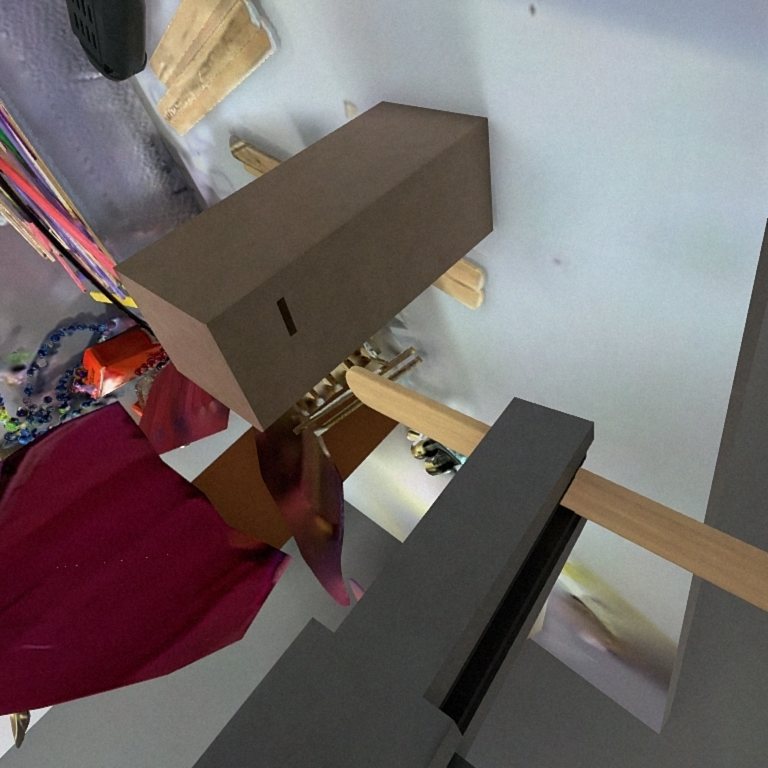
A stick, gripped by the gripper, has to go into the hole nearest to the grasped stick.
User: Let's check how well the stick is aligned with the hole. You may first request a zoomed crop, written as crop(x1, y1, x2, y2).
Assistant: crop(220, 220, 520, 520)
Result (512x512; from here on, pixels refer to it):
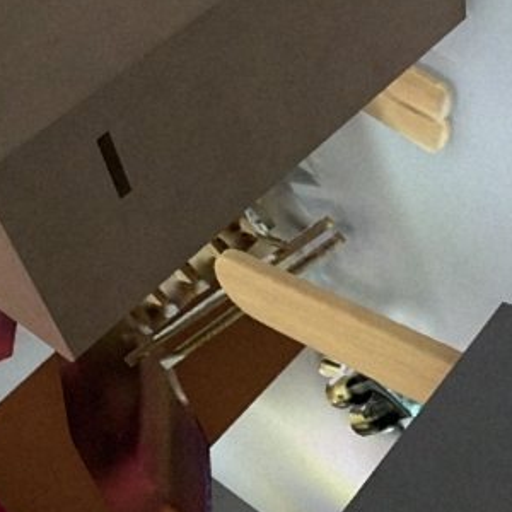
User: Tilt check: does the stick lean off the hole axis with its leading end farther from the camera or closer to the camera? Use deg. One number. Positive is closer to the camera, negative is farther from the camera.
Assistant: -4
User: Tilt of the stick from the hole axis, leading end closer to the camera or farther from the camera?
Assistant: farther
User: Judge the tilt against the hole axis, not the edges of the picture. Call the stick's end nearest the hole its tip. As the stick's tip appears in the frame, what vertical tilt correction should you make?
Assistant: Tip tilted up
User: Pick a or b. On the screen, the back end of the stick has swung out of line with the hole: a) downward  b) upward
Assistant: b
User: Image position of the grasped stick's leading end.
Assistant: x=220, y=272
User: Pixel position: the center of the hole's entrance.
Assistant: x=114, y=166
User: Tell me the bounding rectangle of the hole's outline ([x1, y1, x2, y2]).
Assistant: [95, 130, 132, 200]
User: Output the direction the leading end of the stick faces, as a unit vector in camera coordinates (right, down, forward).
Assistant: [-0.71, -0.33, 0.62]
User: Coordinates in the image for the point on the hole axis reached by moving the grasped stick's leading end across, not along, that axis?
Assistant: x=241, y=232
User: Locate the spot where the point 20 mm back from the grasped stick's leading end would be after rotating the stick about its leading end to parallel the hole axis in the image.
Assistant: x=337, y=339
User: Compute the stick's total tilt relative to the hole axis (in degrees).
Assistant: 5
